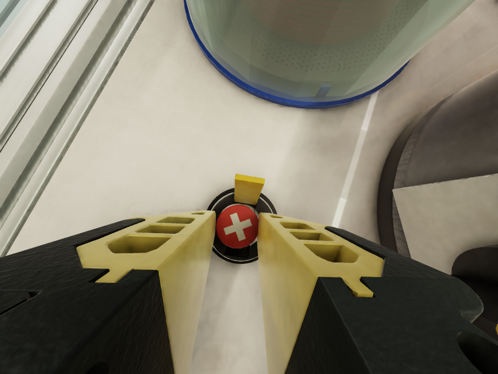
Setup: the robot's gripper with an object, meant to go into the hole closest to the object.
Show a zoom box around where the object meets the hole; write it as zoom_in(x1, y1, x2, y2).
zoom_in(200, 150, 330, 280)
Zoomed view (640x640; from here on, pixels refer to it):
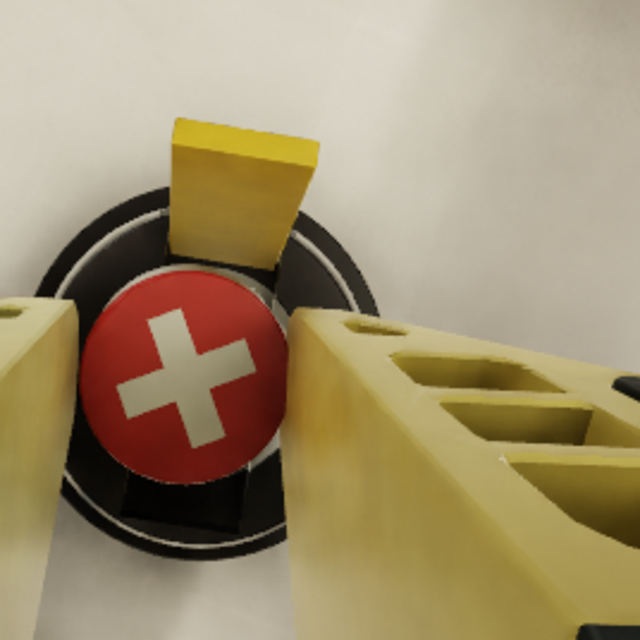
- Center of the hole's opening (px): x=202, y=388
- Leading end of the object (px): x=186, y=362
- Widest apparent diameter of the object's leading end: 198 px
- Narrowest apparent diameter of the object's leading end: 194 px
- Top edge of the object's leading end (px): x=187, y=263
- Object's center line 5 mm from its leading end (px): x=186, y=372
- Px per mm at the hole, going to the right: 7.9
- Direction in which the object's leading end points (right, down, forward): [-0.07, 0.00, 1.00]
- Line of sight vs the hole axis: 5.6°

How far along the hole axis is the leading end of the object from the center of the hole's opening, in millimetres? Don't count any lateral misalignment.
Hard to tell when looking along the axis: roughly 2 to 14 mm. A side view would settle it.
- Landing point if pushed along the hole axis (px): x=188, y=355

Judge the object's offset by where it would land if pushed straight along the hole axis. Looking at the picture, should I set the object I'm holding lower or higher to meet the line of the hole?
lower

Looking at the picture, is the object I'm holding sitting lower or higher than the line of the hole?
higher

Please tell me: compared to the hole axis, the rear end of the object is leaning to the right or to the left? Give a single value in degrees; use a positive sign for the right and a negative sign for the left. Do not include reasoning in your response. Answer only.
1.5

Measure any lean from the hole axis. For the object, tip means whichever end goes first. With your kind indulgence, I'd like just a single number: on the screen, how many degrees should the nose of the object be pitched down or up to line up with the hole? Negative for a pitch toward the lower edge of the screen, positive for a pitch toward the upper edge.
-8.0°

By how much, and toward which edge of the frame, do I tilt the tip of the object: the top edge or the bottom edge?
8.0° toward the bottom edge
